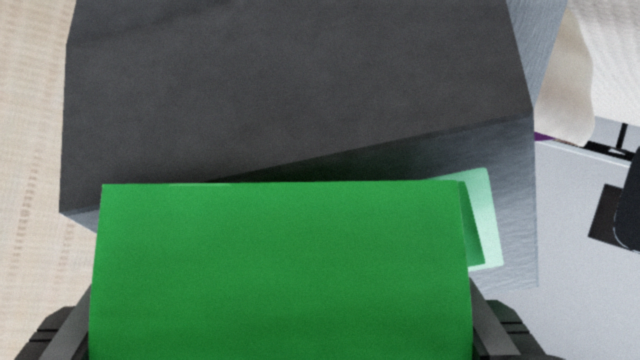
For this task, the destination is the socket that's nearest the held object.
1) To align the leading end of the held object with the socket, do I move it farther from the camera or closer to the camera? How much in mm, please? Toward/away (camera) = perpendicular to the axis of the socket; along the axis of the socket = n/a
farther, 29.1 mm
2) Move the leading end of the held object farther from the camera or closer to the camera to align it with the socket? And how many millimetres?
farther, 29.1 mm
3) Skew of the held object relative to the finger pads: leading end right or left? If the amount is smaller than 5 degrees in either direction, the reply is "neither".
neither
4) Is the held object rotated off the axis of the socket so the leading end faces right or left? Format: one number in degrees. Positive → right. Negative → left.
+4
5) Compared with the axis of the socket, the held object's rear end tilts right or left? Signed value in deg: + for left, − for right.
+4
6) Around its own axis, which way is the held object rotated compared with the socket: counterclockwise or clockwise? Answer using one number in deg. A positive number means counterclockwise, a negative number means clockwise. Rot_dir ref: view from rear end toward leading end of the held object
-18
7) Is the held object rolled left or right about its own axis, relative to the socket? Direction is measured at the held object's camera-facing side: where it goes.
right
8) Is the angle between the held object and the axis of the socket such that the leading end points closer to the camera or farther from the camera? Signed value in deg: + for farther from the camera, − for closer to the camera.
+3
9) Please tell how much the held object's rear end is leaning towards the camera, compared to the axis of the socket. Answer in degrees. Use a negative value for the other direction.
+3
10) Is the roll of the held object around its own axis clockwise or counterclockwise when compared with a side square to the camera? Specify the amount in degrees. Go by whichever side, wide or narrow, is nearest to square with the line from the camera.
counterclockwise, 1 degree
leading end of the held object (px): (283, 248)
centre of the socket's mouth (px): (349, 252)
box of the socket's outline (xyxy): [175, 180, 486, 301]
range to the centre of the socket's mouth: 18.8 cm
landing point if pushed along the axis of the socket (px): (280, 217)
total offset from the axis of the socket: 32.8 mm
